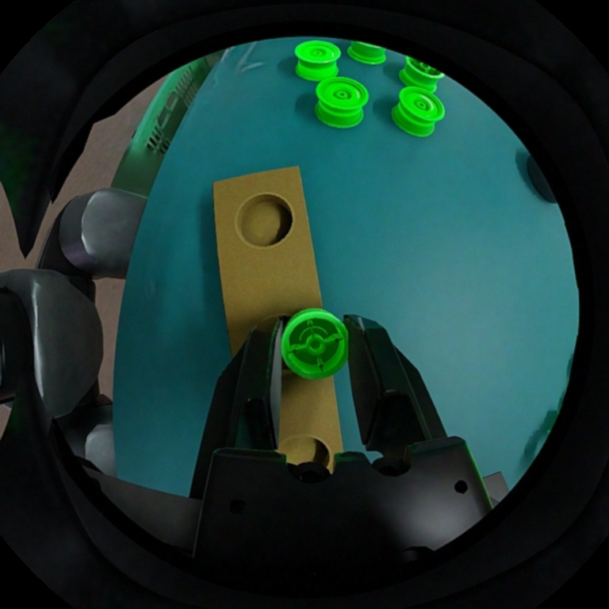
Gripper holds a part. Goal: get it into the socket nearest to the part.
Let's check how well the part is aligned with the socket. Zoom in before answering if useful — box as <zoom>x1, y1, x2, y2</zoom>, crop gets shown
<zoom>220, 260, 400, 440</zoom>
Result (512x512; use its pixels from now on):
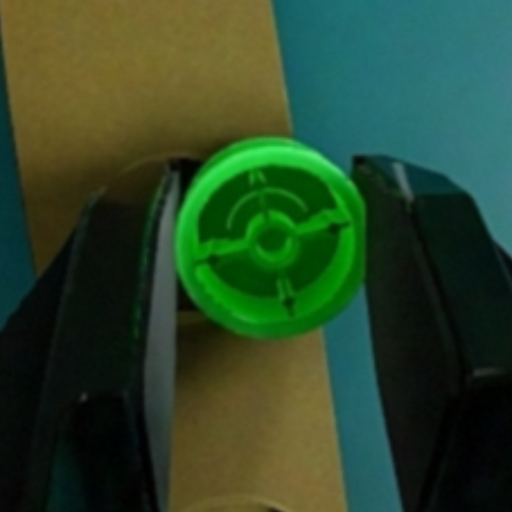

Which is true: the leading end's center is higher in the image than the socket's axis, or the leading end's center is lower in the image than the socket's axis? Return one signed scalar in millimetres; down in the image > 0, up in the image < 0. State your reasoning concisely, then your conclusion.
Leading end at [267, 223], socket at [179, 242]
Gap along the axis ≈ 5.6 mm
Pushed straight in, it lands at [266, 219]
Its miss has a component of 23.3 px up in the image
Scale that way ≈ 6.17 px/mm
Offset = 23.3 / 6.17 = 3.8 mm
Final answer: -3.8
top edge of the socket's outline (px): [178, 158]
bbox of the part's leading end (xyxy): [181, 137, 352, 305]
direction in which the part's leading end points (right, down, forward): [-0.02, -0.06, 1.00]
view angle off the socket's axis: 9°
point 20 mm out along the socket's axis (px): [166, 262]
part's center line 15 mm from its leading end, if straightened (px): [271, 235]
